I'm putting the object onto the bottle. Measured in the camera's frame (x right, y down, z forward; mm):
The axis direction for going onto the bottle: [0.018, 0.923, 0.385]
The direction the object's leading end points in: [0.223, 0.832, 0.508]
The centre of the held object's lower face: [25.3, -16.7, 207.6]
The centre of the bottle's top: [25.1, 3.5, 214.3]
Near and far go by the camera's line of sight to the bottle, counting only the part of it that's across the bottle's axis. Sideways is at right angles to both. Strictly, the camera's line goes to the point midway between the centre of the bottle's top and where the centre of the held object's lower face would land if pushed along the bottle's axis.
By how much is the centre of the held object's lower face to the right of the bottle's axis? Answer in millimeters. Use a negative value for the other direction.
0.4
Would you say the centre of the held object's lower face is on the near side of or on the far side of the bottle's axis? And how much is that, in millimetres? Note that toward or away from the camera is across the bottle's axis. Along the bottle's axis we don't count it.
far side, 1.6 mm
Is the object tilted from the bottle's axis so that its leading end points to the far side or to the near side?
far side
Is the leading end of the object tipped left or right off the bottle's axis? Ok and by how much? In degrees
right, 10.8 degrees
